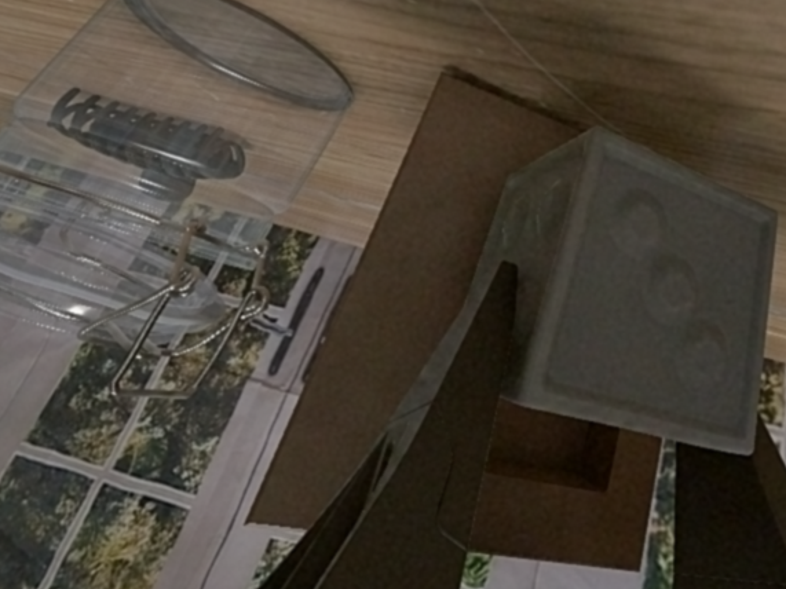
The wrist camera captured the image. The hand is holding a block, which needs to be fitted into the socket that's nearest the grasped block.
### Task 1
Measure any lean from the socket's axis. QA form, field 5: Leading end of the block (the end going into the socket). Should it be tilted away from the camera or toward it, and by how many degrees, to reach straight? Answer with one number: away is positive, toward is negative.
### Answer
5°

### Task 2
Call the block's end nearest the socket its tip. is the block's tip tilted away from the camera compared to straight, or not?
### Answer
no

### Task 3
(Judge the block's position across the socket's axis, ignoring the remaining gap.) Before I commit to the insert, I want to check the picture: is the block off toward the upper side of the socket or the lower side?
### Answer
It's off toward the upper side in the picture.
